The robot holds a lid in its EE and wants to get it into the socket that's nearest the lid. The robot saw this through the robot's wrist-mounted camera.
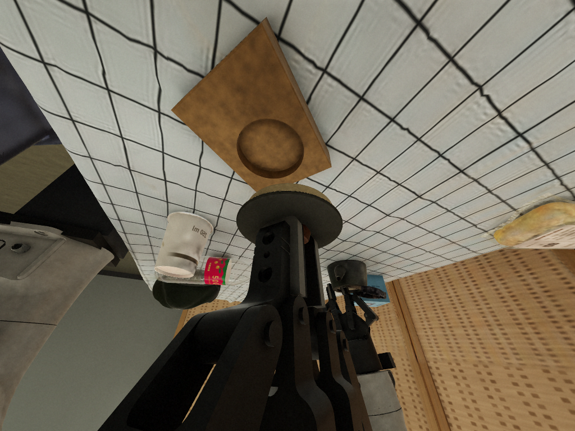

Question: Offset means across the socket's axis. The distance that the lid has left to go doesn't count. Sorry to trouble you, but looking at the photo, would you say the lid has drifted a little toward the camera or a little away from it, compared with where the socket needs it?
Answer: toward

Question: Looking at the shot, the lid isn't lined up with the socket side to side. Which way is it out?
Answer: Right
